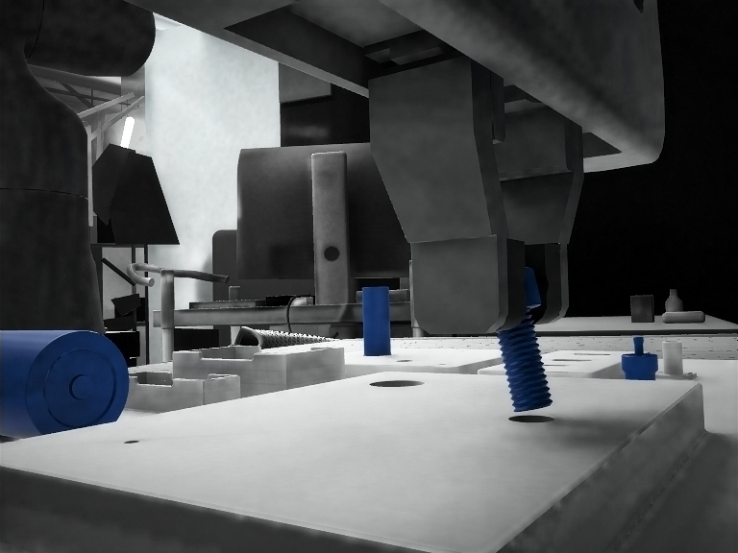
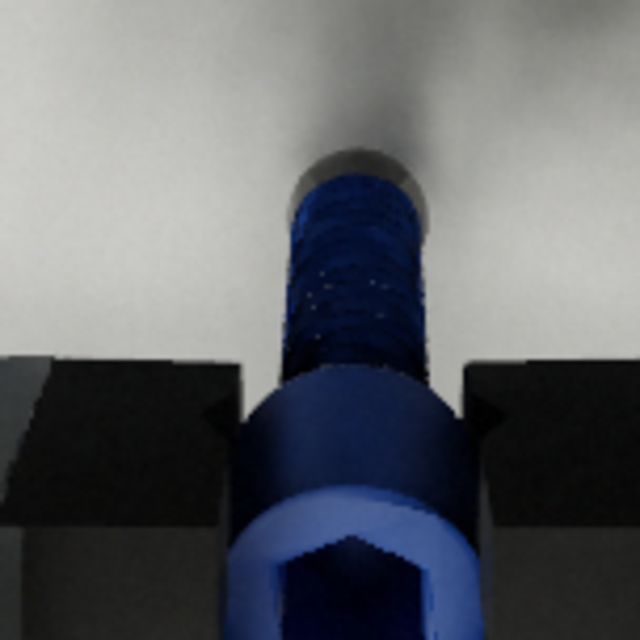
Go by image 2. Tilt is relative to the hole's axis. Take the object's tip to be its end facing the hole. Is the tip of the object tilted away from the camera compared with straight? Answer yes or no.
no

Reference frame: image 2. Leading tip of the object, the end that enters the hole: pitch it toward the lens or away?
Away

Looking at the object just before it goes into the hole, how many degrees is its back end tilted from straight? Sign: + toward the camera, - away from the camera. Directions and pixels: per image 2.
-11°
